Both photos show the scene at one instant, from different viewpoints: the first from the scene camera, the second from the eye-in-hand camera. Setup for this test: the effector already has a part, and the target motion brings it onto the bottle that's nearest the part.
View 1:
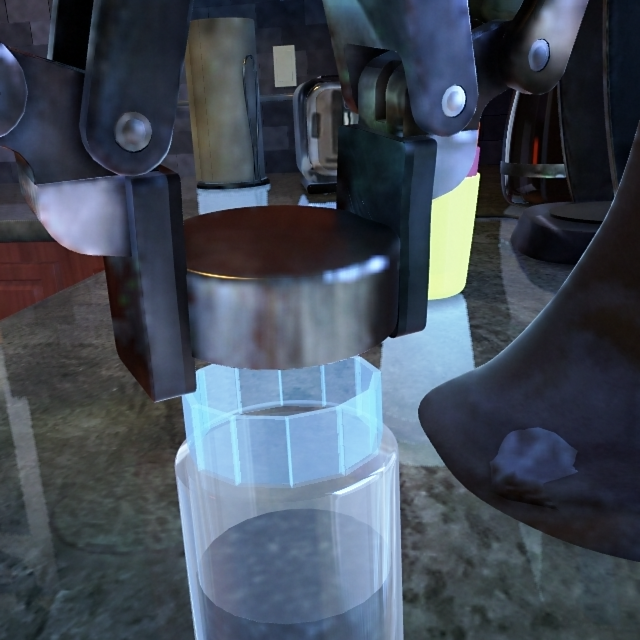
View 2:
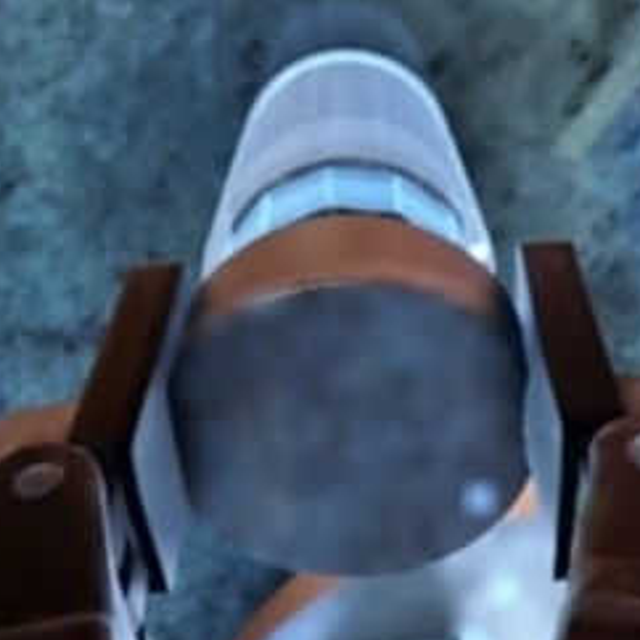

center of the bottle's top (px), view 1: (281, 379)
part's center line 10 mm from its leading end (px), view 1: (277, 265)
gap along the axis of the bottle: 11.9 mm
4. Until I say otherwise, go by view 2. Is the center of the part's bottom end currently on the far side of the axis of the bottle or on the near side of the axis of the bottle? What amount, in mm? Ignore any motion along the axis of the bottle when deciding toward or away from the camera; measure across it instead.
0.1 mm to the far side
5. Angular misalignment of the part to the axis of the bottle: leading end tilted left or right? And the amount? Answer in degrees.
1 deg right
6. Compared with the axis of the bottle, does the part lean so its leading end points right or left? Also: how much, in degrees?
1 deg right
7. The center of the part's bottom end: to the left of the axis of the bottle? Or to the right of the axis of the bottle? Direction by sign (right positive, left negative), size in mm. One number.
0.2
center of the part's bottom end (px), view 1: (278, 317)
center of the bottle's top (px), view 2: (349, 327)
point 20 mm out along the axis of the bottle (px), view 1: (274, 274)
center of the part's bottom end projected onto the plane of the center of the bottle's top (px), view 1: (283, 379)
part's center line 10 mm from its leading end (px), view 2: (351, 417)
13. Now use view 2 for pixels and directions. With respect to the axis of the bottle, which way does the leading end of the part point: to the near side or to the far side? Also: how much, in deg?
8 deg to the near side
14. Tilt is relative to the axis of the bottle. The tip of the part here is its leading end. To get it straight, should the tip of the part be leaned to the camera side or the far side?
Lean it 8° to the far side.
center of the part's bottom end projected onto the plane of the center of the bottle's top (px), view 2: (351, 327)
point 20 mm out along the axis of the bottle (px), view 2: (350, 398)
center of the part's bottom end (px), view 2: (352, 368)
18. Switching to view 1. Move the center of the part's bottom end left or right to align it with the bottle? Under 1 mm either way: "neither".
neither
